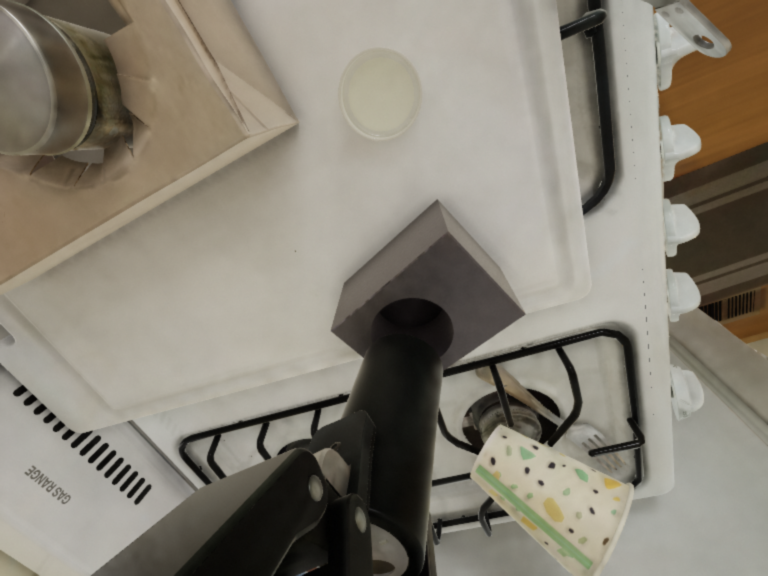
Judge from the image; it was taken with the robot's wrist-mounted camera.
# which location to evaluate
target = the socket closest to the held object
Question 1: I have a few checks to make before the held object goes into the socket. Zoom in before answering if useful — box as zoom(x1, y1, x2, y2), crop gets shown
zoom(290, 206, 660, 576)
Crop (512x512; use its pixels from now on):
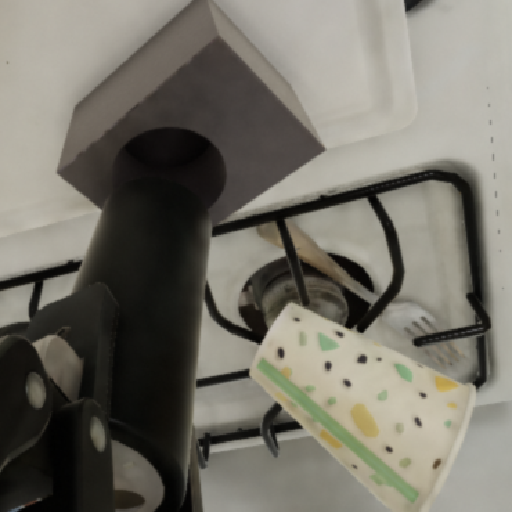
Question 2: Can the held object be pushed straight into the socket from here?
No. Swing the held object's tail end 9 degrees to the right and 5 degrees away from the viewer, pivoting on its leading end. Move the held object 5.2 mm to the right and 10.3 mm toward the viewer. Then guide it straight in.
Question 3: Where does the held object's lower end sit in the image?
(156, 223)
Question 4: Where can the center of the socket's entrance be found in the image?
(168, 177)
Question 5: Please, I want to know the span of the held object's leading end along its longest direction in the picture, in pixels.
111 px
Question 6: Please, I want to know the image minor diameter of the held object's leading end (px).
90 px
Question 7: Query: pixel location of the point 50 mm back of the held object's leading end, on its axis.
(130, 327)
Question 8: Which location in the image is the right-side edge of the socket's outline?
(226, 175)
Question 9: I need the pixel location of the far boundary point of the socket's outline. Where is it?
(169, 222)
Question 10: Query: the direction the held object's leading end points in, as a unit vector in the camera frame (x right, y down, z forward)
[0.19, -0.40, 0.90]
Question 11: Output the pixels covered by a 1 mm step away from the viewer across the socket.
2.1
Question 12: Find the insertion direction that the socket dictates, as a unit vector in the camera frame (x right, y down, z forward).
[0.04, -0.47, 0.88]
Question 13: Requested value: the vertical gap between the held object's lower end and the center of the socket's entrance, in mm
15.0 mm
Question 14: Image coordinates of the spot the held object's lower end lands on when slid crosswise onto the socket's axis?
(169, 201)
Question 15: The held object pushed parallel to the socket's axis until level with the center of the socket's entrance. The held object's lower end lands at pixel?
(155, 198)
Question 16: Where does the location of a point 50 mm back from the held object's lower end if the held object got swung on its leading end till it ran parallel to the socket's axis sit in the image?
(157, 339)
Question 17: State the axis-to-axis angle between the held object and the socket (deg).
10 degrees
